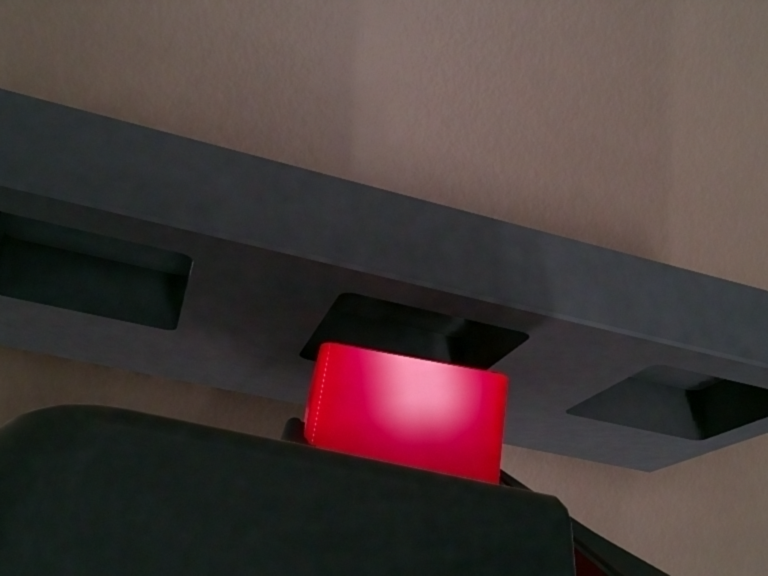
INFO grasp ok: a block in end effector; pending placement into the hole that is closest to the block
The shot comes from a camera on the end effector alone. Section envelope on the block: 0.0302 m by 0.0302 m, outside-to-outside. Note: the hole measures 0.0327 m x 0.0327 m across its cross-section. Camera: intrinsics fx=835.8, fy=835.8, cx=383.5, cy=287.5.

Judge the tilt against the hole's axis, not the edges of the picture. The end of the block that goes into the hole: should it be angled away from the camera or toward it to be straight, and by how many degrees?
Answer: Away from the camera, 3°
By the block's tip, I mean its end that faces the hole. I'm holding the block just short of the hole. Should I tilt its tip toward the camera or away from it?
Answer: Away from the camera.
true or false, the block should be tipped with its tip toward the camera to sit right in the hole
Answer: false
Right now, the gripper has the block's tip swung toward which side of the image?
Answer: Right
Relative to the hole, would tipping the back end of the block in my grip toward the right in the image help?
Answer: Yes
